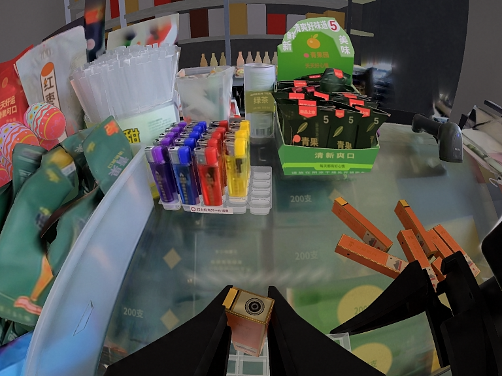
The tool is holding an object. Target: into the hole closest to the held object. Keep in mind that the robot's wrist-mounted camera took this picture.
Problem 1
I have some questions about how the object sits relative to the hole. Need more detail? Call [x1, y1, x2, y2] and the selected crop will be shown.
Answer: [190, 276, 290, 376]
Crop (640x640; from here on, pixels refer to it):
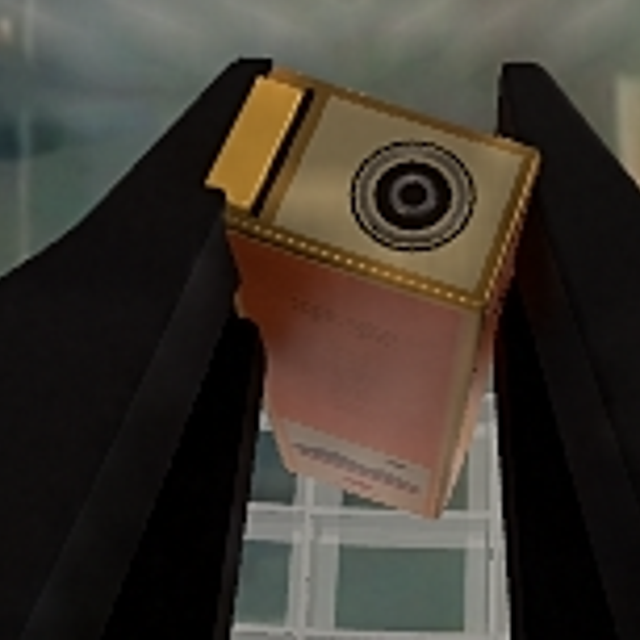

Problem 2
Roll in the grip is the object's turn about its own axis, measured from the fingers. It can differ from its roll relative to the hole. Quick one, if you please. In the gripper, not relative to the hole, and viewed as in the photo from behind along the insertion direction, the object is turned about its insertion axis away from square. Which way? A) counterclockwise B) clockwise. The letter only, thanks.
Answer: B

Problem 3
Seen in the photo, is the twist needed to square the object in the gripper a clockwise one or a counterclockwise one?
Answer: It's a counterclockwise twist.

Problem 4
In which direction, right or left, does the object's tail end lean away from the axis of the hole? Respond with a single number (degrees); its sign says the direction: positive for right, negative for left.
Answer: +1

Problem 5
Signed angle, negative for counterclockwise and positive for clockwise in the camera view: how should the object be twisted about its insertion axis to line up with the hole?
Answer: -19°

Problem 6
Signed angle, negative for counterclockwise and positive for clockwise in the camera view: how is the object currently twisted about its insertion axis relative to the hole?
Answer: 19°

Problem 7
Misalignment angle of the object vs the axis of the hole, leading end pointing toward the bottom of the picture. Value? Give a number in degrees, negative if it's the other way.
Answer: -1

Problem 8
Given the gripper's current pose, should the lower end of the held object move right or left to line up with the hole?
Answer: Right

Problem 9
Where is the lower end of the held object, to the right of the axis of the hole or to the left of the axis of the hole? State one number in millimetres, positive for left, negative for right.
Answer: +3

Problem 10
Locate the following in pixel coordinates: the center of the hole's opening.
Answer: [404, 454]

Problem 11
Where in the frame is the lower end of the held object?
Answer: [378, 450]

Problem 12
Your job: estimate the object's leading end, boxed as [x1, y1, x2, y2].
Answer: [281, 379, 475, 522]

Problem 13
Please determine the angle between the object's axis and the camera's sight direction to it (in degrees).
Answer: 12

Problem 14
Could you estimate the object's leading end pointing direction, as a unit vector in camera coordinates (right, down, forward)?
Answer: [0.00, 0.78, 0.63]

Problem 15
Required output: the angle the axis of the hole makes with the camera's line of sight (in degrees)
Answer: 13

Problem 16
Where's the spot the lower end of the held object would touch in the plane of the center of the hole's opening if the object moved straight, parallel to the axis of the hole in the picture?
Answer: [379, 452]

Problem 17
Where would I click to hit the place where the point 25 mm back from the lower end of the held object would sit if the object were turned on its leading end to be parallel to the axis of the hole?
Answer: [373, 393]

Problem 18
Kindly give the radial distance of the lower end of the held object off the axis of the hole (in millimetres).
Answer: 3
